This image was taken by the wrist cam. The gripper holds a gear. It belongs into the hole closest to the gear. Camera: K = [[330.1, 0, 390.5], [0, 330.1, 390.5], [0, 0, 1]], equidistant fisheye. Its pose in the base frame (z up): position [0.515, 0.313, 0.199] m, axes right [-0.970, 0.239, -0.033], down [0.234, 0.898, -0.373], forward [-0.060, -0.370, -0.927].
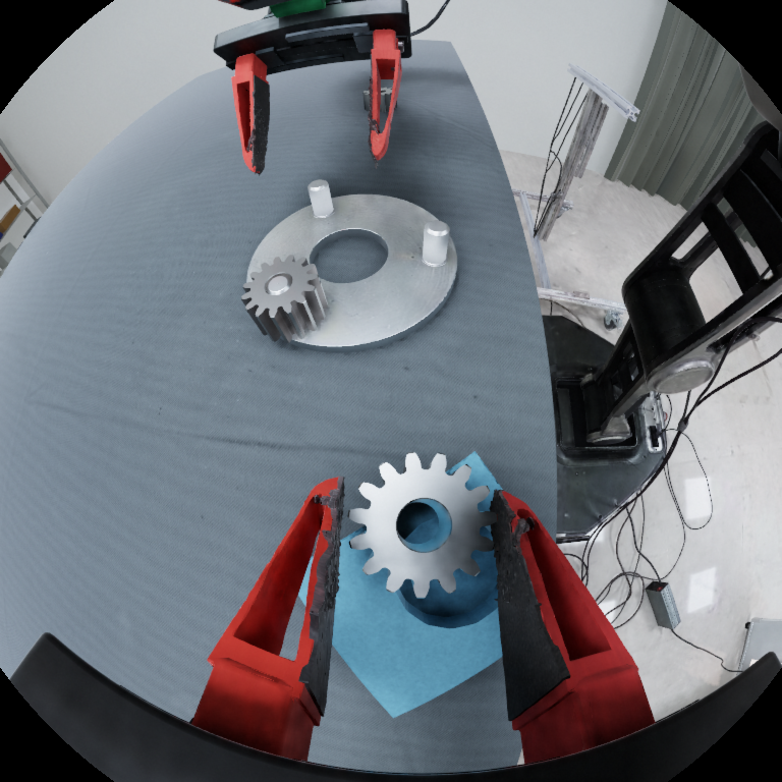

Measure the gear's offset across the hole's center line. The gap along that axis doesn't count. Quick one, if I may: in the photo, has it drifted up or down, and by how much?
Up, 19.0 mm
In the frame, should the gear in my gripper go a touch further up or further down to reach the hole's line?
down
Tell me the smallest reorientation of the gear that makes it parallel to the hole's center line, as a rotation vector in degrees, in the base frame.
[1, 1, 0]
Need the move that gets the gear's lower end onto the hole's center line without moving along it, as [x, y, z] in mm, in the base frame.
[-8.5, 21.7, 0.0]
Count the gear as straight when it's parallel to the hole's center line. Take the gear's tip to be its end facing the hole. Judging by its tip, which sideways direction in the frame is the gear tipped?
Left
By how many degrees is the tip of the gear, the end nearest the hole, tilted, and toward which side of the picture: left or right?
2° to the left
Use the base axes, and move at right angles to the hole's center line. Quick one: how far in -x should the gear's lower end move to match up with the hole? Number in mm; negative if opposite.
8.5
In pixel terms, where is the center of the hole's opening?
(454, 572)
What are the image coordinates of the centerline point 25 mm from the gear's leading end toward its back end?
(424, 525)
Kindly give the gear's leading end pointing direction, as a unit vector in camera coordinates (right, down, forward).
[0.01, 0.37, 0.93]
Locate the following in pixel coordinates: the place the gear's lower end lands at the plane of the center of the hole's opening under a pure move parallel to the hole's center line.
(417, 522)
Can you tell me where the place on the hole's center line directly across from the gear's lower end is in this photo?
(456, 573)
